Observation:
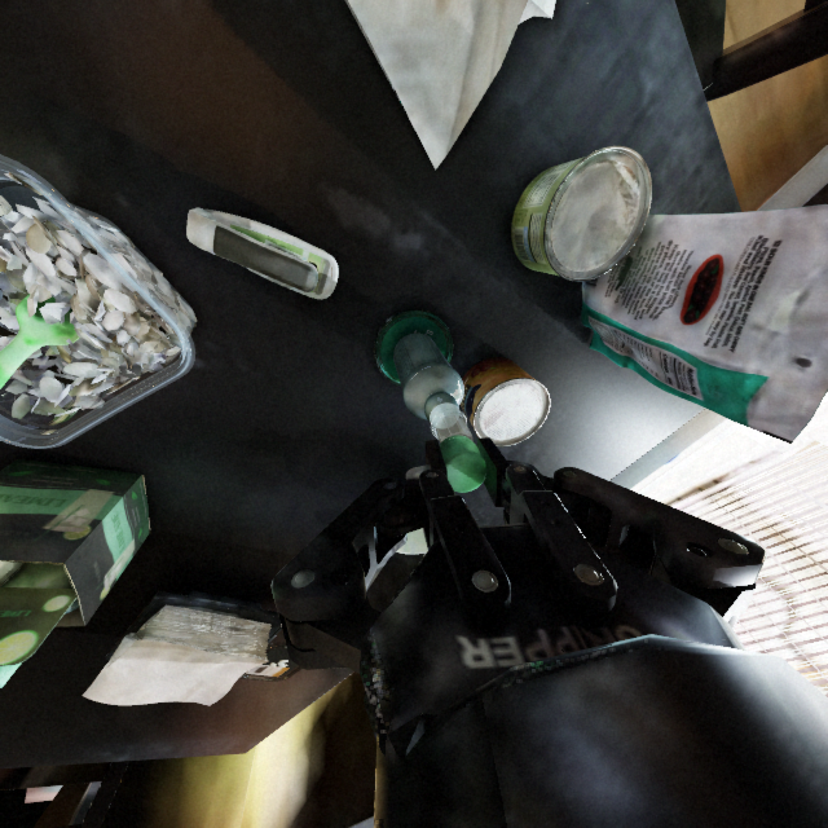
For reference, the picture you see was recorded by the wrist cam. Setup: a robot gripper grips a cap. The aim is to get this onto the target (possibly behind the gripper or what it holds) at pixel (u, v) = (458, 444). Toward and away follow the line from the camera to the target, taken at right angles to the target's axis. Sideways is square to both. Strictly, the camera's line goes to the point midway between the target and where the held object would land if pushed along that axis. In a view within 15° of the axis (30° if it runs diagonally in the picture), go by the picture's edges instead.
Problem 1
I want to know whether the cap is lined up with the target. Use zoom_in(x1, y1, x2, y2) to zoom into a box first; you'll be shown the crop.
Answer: zoom_in(390, 390, 520, 520)
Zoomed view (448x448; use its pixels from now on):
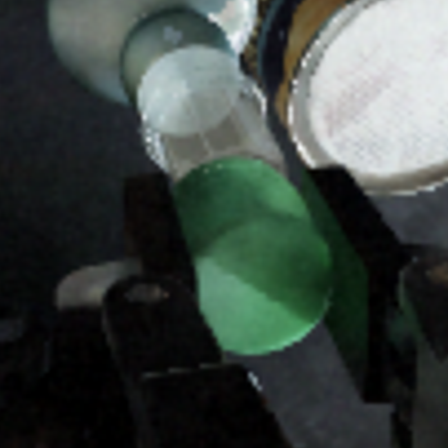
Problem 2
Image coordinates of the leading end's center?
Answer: (229, 222)
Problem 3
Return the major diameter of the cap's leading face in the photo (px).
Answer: 142
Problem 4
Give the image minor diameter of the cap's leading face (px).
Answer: 127
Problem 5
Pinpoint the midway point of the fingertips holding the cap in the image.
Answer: (232, 223)
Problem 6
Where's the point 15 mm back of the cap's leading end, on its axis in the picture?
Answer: (246, 263)
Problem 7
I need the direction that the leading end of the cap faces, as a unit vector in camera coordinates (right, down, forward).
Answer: [-0.05, -0.30, 0.95]
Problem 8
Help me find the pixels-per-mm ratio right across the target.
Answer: 5.5
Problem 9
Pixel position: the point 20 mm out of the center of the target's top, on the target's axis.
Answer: (271, 263)
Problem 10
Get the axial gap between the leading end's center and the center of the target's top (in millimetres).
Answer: 8
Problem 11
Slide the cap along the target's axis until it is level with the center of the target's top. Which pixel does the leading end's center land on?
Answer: (216, 194)
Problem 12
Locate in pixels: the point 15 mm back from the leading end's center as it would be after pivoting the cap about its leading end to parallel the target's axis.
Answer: (255, 282)
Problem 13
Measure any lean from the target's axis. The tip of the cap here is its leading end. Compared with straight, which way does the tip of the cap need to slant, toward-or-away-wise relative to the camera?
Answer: Toward the camera
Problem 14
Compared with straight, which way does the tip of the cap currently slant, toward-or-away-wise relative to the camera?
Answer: Away from the camera
